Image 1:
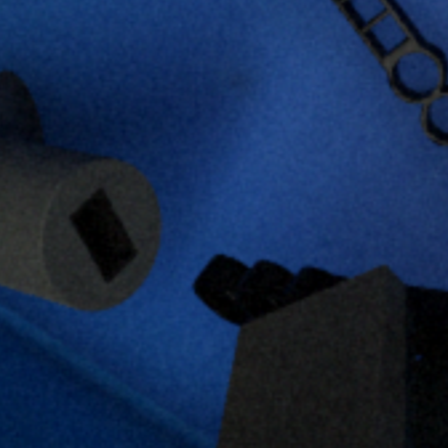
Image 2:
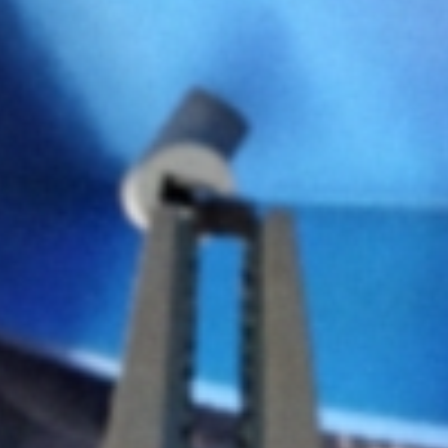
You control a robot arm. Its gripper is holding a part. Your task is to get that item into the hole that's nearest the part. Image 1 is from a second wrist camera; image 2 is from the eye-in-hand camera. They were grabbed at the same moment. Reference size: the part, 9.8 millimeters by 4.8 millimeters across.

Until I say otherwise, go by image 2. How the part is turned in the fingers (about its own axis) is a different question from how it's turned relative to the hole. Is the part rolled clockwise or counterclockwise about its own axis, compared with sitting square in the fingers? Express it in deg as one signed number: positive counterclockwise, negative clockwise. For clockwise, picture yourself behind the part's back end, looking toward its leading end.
-5
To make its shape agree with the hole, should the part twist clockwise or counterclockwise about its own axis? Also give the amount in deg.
9 degrees clockwise
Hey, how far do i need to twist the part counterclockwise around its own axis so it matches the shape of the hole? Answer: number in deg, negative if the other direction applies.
-9
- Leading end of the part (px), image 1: (210, 287)
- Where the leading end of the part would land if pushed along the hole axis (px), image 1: (114, 261)
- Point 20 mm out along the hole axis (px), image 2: (200, 195)
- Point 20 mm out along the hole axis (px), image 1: (200, 260)
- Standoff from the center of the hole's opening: 20 mm
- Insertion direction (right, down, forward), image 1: [-0.74, -0.22, 0.63]
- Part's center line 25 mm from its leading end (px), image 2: (221, 208)
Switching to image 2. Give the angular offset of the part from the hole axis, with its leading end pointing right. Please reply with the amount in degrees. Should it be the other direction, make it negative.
+10
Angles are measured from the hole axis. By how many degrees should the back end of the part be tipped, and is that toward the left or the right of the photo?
10°, toward the right.
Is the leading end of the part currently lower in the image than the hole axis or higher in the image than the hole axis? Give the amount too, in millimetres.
2 mm lower
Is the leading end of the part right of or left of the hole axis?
Right
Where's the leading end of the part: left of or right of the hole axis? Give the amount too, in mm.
4 mm right
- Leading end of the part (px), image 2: (221, 204)
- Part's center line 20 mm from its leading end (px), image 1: (305, 303)
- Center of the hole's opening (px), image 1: (104, 236)
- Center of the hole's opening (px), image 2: (187, 194)
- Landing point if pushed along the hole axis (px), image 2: (205, 202)
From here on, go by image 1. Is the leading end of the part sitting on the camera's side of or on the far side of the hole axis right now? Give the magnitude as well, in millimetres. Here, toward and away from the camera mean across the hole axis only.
3 mm to the far side
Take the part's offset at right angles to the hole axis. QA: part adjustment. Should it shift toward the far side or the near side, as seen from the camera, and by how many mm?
Near side, 3 mm
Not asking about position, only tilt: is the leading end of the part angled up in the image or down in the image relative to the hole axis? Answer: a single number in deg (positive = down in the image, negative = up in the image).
+4
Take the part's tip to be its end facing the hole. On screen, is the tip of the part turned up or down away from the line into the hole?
down
